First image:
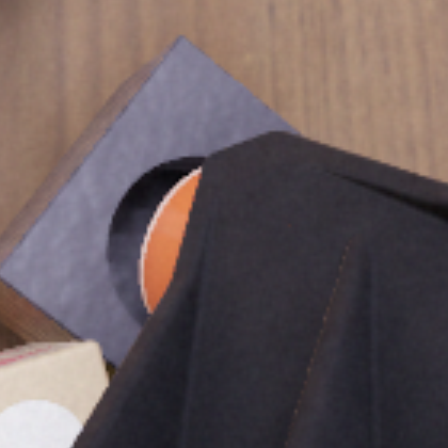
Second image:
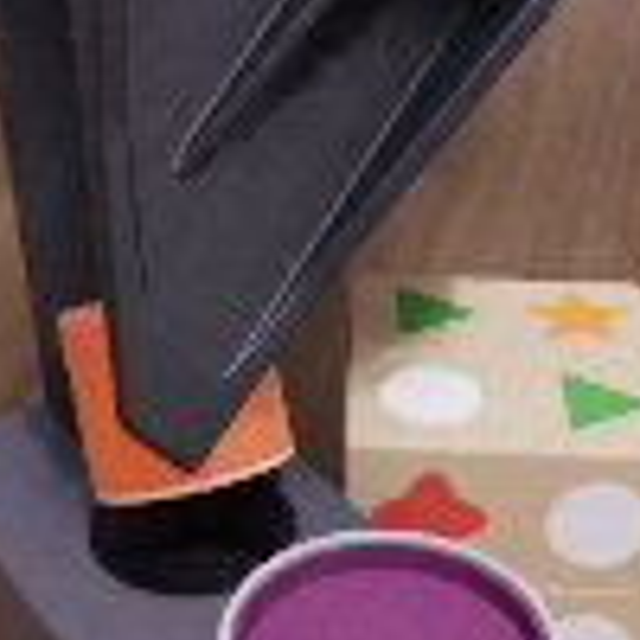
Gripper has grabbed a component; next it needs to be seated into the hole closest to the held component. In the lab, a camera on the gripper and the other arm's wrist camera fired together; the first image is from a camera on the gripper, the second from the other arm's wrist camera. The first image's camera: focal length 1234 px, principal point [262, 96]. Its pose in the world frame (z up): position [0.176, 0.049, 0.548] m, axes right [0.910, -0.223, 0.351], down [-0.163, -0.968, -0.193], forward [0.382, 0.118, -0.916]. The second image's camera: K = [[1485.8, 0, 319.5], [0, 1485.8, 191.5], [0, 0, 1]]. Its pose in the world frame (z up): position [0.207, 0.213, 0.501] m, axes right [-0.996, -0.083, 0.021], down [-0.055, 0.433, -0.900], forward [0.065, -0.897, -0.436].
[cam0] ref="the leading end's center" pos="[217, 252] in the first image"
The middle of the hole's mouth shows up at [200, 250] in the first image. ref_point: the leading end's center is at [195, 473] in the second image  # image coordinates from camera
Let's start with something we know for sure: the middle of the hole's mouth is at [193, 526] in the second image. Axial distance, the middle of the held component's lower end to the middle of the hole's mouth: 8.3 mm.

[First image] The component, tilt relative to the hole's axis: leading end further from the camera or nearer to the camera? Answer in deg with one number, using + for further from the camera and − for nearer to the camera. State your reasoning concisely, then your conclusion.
Leading end at [217, 252]
10 mm back along its center line: [261, 271]
If it were straight, that would be at [240, 246]
The difference has a component of 17.9 px further from the camera
At about 6.82 px/mm, that's 17.9 / 6.82 = 2.6 mm
Its tail end leans asin(2.6 / 10) = 15° that way, so its leading end points nearer to the camera
Answer: -15
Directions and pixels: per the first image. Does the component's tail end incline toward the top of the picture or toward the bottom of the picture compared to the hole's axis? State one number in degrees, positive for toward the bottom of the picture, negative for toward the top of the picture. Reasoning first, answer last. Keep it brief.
Leading end at [217, 252]
10 mm back along its center line: [261, 271]
If it were straight, that would be at [240, 246]
The difference has a component of 29.7 px toward the bottom of the picture
At about 7.32 px/mm, that's 29.7 / 7.32 = 4.1 mm
Its tail end leans asin(4.1 / 10) = 24° that way, so its leading end points toward the top of the picture
Answer: 24
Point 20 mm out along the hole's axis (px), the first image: [245, 239]
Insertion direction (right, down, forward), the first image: [-0.35, 0.19, 0.92]
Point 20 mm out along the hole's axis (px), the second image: [191, 404]
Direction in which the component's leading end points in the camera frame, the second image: [0.22, 0.98, 0.01]
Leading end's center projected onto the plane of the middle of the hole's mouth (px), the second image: [196, 522]
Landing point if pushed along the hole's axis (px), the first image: [199, 256]
